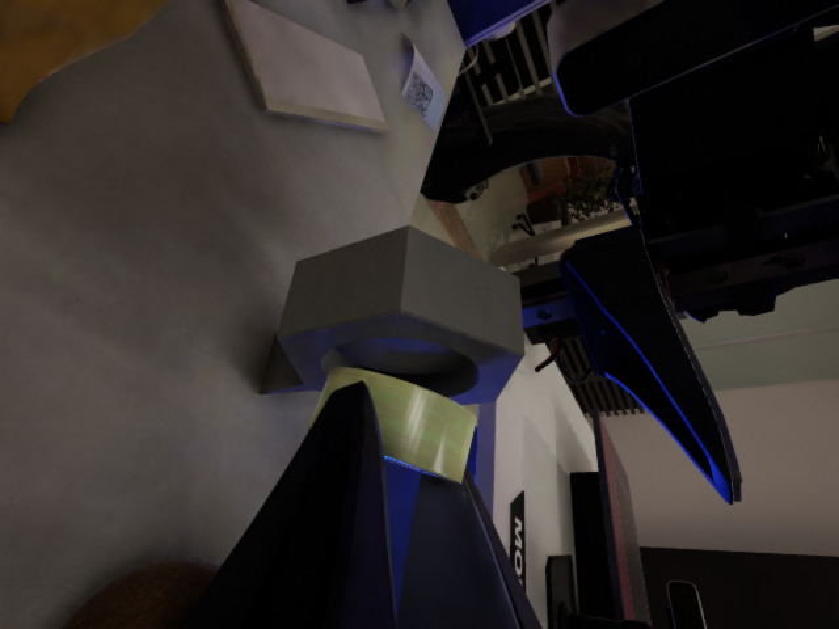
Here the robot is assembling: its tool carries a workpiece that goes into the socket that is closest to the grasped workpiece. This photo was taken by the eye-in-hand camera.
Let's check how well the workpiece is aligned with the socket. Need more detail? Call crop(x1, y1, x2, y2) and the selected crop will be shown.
crop(280, 240, 560, 520)
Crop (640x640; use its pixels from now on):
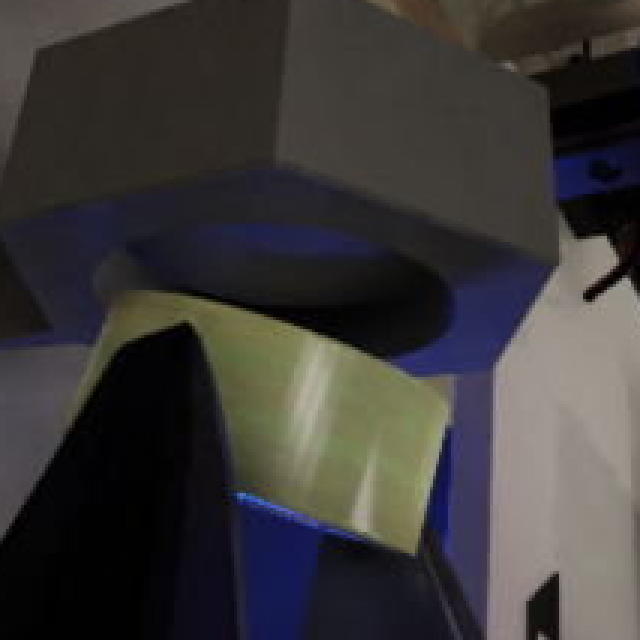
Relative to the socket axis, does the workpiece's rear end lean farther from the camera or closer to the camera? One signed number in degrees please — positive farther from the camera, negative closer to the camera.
+9
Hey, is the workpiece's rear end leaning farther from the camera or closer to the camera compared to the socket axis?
Farther
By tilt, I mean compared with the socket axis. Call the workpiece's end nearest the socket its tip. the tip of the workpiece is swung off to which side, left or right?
right
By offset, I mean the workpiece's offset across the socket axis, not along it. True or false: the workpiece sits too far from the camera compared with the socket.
False
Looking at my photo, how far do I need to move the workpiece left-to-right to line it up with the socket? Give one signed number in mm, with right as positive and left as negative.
-1 mm
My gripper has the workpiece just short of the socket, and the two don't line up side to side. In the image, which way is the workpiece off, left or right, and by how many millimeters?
Right, 1 mm
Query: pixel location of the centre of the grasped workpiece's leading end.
(280, 357)
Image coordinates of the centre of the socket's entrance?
(275, 307)
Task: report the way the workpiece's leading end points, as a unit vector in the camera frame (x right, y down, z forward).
[0.30, -0.88, 0.36]
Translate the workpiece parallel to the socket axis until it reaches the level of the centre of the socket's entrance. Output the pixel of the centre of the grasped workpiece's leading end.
(286, 291)
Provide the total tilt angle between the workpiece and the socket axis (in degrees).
16 deg
